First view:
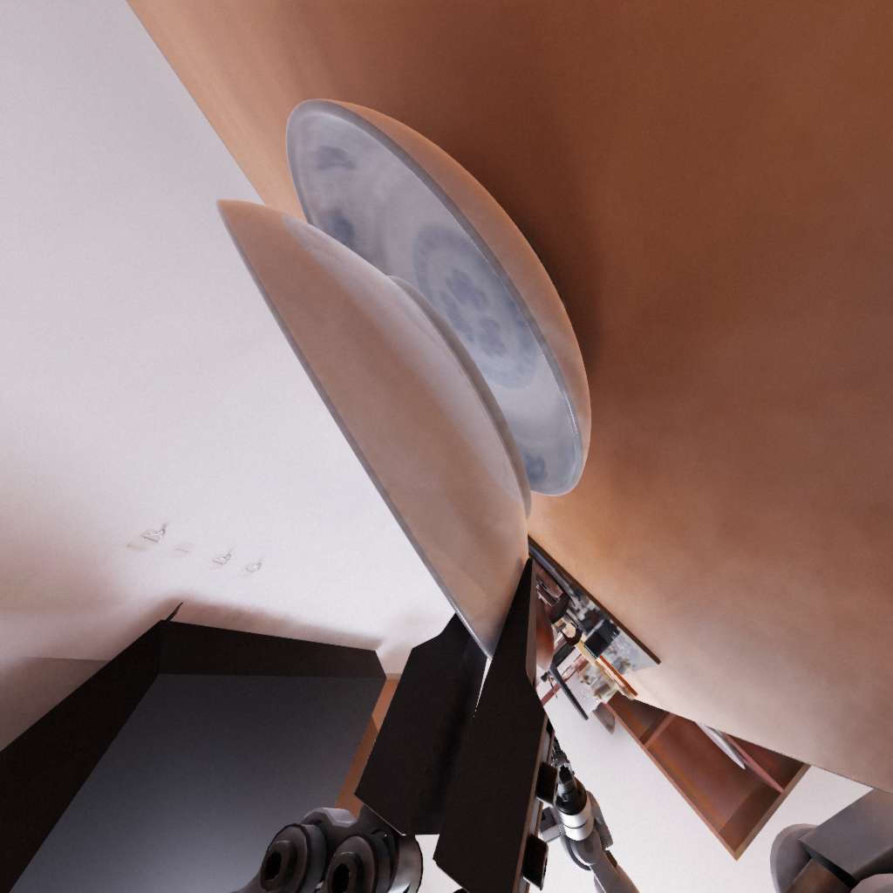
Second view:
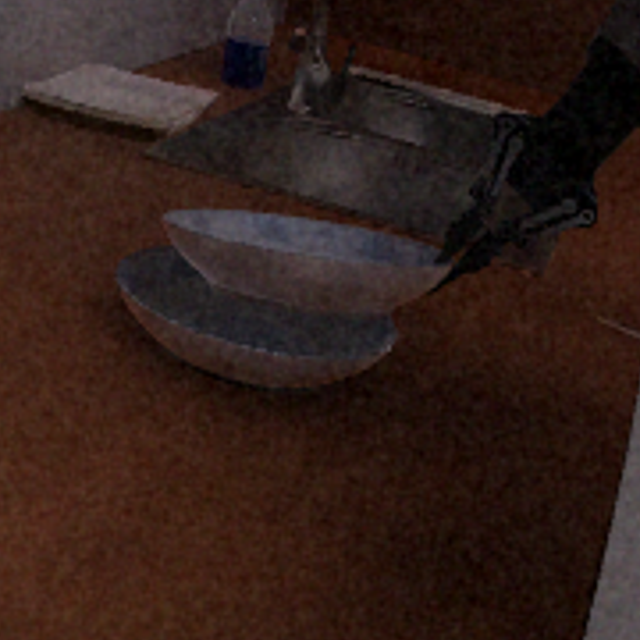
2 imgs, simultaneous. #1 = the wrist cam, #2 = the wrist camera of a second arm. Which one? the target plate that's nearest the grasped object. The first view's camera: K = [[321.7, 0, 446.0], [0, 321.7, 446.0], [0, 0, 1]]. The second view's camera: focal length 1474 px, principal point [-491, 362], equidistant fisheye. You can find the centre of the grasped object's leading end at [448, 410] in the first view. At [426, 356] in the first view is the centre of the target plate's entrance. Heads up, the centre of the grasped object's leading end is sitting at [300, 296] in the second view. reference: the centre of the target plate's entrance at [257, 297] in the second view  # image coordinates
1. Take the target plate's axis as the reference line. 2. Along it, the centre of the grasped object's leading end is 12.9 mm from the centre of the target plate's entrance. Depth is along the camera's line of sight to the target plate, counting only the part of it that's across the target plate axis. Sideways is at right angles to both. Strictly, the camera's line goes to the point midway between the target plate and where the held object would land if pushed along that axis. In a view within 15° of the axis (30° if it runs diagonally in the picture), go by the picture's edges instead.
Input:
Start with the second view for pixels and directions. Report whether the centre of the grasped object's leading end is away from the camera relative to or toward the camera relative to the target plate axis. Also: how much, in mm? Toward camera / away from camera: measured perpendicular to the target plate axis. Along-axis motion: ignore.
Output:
Toward, 17.3 mm
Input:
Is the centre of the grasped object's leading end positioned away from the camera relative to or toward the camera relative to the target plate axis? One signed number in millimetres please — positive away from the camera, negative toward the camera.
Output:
-17.3
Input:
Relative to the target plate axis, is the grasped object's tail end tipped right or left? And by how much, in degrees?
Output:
Left, 5°
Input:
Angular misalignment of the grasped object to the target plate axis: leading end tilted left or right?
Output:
Right
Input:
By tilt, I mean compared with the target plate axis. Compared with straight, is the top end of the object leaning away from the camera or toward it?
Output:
Away
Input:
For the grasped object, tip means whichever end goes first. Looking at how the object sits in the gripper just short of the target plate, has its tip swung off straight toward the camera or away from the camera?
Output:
Its tip has swung 9° toward the camera.
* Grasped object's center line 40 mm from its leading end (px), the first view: [378, 450]
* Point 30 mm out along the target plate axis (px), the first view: [383, 391]
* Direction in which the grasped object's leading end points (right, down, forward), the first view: [0.85, -0.51, 0.16]
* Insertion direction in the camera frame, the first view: [0.75, -0.65, 0.14]
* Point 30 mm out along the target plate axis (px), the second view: [266, 255]
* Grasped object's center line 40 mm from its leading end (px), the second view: [308, 237]
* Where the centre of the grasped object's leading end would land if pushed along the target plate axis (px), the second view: [296, 315]
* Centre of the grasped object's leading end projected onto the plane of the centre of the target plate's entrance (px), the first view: [467, 393]
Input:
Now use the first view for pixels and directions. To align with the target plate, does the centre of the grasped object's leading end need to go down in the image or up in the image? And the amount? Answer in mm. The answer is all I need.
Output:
Up, 28.5 mm
